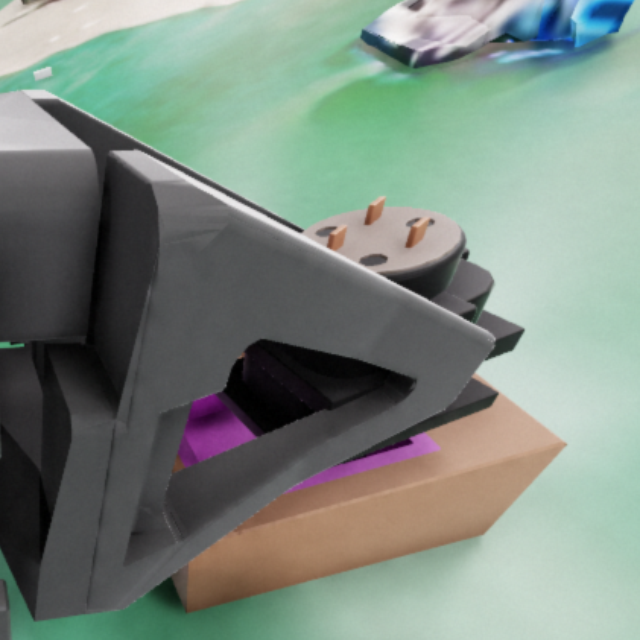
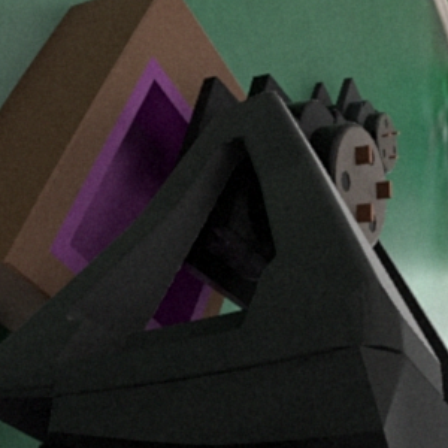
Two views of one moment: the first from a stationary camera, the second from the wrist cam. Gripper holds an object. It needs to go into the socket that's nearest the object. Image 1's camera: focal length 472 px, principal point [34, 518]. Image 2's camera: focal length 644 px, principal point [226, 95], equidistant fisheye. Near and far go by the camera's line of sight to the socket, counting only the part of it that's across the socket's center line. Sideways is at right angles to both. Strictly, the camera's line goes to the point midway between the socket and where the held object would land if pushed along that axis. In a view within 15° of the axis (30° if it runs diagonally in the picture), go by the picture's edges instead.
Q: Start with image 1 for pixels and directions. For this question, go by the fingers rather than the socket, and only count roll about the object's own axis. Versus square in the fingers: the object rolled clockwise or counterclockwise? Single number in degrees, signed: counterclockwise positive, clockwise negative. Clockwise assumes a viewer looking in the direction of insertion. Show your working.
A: Across its leading end, its midline runs from [244, 426] to [415, 361]
Square in the fingers, that would run from [240, 420] to [422, 366]
So it's rolled about 6° counterclockwise
So: 6
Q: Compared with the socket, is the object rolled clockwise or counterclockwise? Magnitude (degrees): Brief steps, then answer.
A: Across its leading end, its midline runs from [244, 426] to [415, 361]
Matched to the socket, that would run from [240, 420] to [422, 366]
So it's rolled about 6° counterclockwise
So: 6 deg counterclockwise
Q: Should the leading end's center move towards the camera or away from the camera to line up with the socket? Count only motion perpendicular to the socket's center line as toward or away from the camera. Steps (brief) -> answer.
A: Image 1: leading end at [330, 394], socket at [271, 414]
Image 2: leading end at [227, 200], socket at [167, 213]
Let g be the gap along the axis, d the offset away from image 1's camera, and s the offset to the right in image 1
s ≈ 11.7 mm
In image 1 it looks 6.0 mm out along the axis: 0.74 g + 0.68 d - 0.04 s = 6.0
In image 2 it looks -2.8 mm across the axis (down is positive): -0.95 d - 0.3 s = -2.8
Solving: g = 9.4 mm, d = -0.7 mm
So: Away
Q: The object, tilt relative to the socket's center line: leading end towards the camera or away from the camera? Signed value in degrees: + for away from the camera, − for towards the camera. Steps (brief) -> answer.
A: If it were straight, the object would be seen about 50° from end-on
It's seen about 52° from end-on
Its back end leans 52 - 50 = 2° away from the camera, so its leading end points towards the camera
So: -2
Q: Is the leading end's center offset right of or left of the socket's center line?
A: Right
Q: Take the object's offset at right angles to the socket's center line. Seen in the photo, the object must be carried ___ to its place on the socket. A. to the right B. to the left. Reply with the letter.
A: B
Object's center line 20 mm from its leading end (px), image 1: [351, 316]
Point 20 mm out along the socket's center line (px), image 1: [285, 351]
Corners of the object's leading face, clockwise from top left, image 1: [203, 383], [355, 325], [492, 407], [298, 481]
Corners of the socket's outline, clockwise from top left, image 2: [154, 78], [238, 189], [182, 343], [69, 244]
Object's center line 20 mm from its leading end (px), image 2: [299, 193]
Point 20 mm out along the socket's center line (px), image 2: [239, 211]
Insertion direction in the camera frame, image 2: [-0.83, 0.13, 0.54]
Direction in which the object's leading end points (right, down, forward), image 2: [-0.80, 0.16, 0.57]
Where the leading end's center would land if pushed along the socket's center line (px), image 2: [195, 201]
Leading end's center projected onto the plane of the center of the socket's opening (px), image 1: [320, 422]
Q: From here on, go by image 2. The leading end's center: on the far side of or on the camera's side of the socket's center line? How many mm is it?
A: 11.4 mm to the far side
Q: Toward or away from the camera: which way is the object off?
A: Away from the camera
